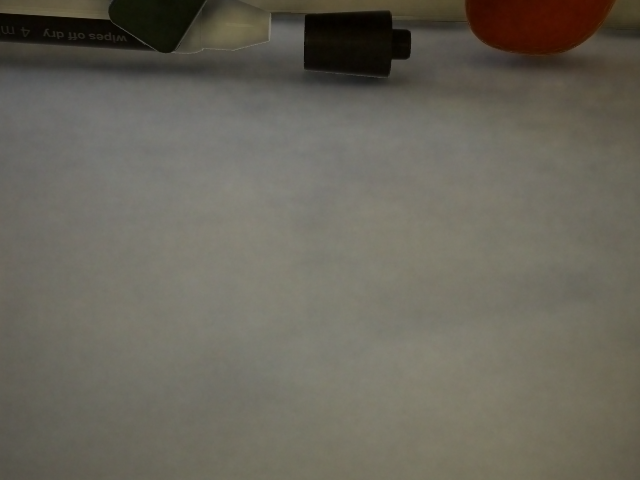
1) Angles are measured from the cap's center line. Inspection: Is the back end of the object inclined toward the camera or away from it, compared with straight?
The back end is inclined 4° away from the camera.
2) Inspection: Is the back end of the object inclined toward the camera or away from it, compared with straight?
The back end is inclined 4° away from the camera.
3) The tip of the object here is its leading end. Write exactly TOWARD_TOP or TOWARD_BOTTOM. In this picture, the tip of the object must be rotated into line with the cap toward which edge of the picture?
TOWARD_TOP
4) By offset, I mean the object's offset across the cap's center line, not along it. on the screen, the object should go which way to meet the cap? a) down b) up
a
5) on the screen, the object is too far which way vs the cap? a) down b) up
b
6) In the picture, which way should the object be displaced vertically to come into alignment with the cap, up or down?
Down
